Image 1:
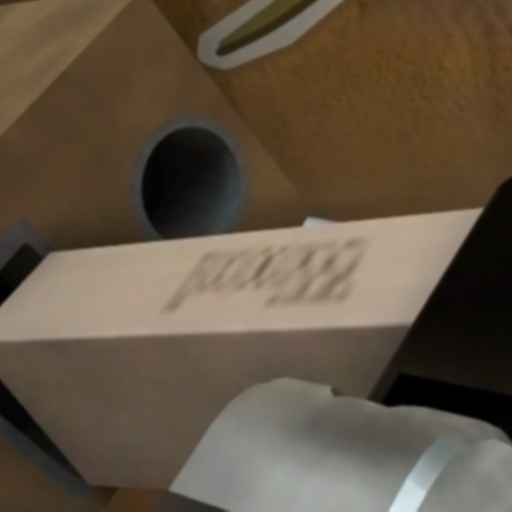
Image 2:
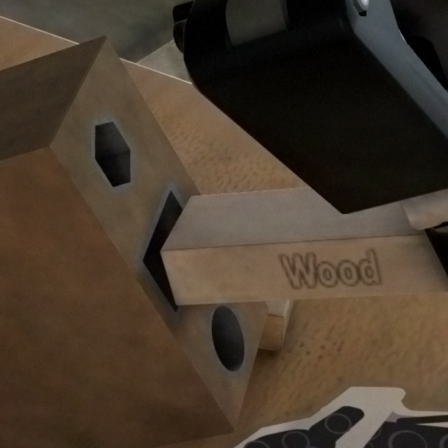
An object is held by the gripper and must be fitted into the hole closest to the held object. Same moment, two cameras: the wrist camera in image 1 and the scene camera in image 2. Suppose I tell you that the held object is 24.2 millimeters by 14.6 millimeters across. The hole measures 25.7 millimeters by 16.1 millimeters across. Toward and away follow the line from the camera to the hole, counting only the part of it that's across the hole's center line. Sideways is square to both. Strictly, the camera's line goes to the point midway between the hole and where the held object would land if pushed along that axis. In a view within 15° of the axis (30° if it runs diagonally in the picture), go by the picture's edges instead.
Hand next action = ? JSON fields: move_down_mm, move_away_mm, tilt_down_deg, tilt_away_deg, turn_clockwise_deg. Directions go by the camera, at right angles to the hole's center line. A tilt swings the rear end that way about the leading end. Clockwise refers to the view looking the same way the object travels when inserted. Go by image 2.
{"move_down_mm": -0.4, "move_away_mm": 0.5, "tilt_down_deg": -10, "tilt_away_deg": -6, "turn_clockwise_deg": -8}
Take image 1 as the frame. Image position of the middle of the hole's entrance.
(52, 363)
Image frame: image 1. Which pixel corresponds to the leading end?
(69, 369)
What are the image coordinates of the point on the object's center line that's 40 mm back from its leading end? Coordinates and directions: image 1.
(344, 363)
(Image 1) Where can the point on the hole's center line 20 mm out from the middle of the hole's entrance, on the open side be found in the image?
(155, 388)
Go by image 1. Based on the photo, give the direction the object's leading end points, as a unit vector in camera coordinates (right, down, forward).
[-0.86, 0.11, 0.50]
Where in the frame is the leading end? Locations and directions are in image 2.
(182, 249)
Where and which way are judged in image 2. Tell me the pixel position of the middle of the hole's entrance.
(173, 250)
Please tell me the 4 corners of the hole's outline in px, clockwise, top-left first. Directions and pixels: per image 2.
(170, 189), (201, 240), (175, 313), (142, 261)
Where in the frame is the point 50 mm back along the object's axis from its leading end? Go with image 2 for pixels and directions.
(396, 236)
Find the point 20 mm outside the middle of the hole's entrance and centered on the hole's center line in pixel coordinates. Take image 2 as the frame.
(249, 231)
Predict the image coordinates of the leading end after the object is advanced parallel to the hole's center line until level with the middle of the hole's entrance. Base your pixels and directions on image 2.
(172, 252)
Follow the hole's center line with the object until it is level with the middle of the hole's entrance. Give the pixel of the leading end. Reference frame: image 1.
(56, 366)
